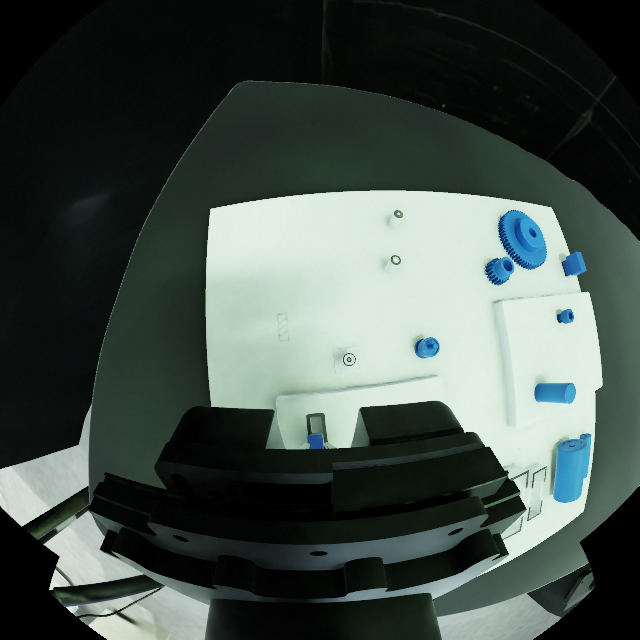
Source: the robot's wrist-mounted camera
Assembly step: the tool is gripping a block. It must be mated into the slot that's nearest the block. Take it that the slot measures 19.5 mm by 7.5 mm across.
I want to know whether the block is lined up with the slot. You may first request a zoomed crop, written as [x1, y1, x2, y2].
[270, 380, 380, 490]
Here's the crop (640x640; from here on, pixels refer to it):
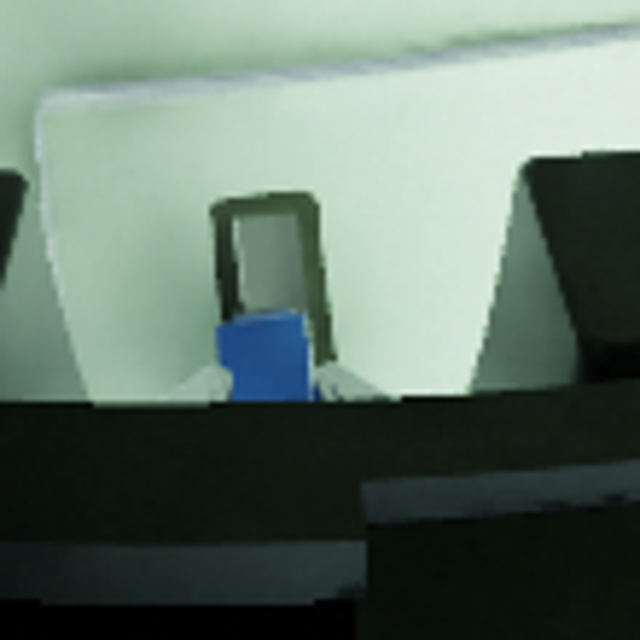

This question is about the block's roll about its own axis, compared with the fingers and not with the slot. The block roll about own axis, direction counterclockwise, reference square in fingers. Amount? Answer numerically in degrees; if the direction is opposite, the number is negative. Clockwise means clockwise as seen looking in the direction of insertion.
7

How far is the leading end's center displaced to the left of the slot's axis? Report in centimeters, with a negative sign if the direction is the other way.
-0.02

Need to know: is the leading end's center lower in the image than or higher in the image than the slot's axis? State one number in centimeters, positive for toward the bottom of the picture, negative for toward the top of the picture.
1.03

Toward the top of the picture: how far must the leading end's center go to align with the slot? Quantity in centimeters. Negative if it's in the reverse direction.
1.03

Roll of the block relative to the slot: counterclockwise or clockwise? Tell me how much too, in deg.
3 degrees counterclockwise

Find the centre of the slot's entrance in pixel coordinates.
[273, 297]

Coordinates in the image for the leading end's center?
[275, 383]

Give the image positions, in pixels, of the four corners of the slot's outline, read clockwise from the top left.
[231, 218], [297, 212], [315, 373], [250, 380]

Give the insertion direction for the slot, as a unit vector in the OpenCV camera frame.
[0.00, 0.19, 0.98]

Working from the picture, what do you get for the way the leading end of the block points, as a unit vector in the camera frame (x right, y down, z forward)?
[-0.01, 0.17, 0.99]

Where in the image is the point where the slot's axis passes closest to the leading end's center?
[273, 298]

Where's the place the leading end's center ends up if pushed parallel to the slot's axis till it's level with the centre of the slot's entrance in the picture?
[275, 381]
